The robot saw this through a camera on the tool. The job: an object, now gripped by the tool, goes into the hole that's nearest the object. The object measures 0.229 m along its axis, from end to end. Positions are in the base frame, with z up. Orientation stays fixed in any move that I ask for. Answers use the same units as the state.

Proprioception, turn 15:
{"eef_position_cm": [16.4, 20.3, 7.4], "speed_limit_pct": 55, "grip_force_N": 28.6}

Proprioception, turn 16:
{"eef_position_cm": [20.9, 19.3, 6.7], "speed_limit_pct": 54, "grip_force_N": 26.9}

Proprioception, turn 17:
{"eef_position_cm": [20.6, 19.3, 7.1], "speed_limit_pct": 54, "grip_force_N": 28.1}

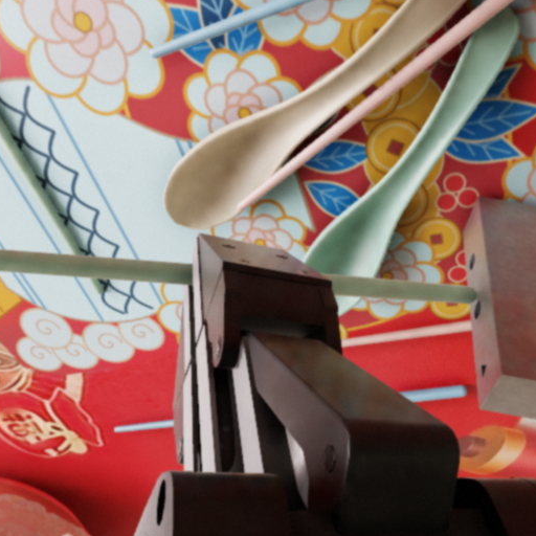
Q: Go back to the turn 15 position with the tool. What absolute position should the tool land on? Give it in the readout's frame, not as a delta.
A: [16.4, 20.3, 7.4]
